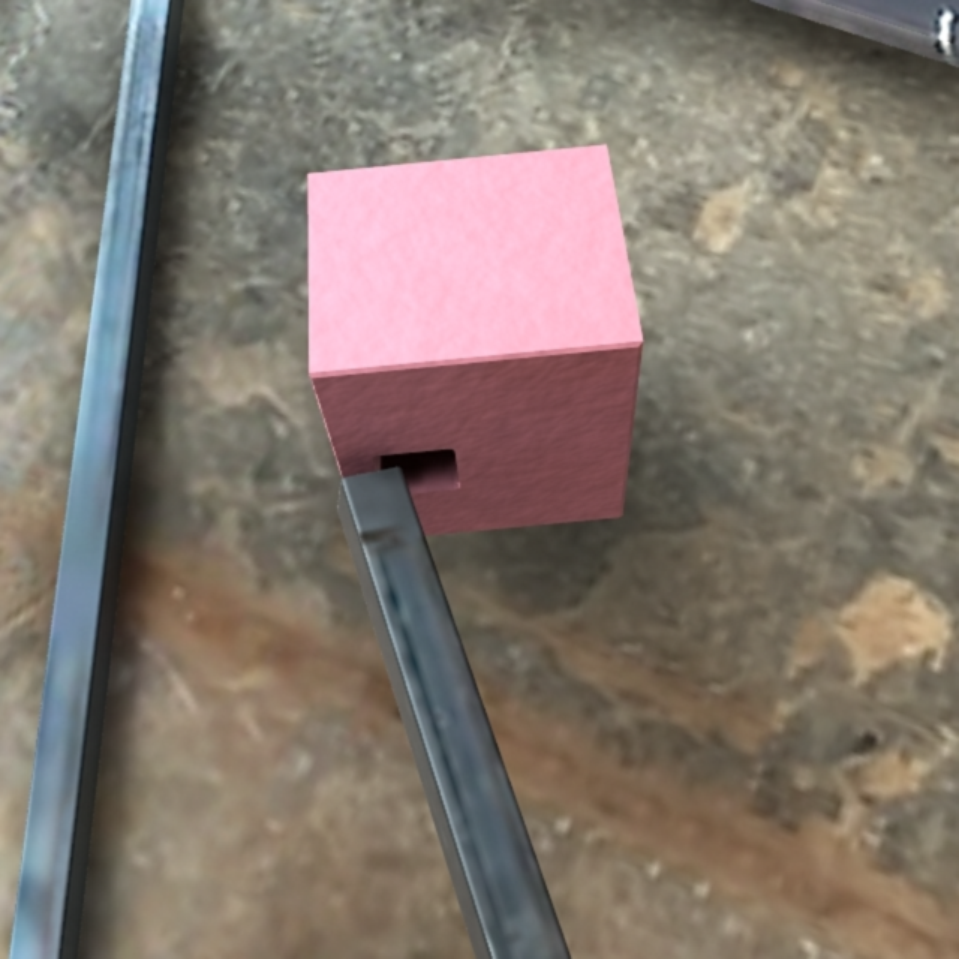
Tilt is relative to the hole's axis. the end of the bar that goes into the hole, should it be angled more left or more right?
right
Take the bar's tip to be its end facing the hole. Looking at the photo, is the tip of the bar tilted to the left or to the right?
To the left.
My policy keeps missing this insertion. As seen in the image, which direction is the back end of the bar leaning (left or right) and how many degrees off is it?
Right, 13.9 degrees
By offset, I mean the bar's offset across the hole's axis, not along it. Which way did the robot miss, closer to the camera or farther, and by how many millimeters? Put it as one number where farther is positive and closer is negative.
-2.9 mm
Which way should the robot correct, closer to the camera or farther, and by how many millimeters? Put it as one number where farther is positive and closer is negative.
+2.9 mm
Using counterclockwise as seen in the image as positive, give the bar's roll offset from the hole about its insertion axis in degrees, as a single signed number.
-12.6
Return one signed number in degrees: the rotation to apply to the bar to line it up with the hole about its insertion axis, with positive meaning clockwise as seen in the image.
-12.6
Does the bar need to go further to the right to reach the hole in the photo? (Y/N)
Y
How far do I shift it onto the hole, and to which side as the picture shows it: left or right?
8.8 mm to the right
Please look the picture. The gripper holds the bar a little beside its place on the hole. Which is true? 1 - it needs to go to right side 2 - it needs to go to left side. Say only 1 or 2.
1
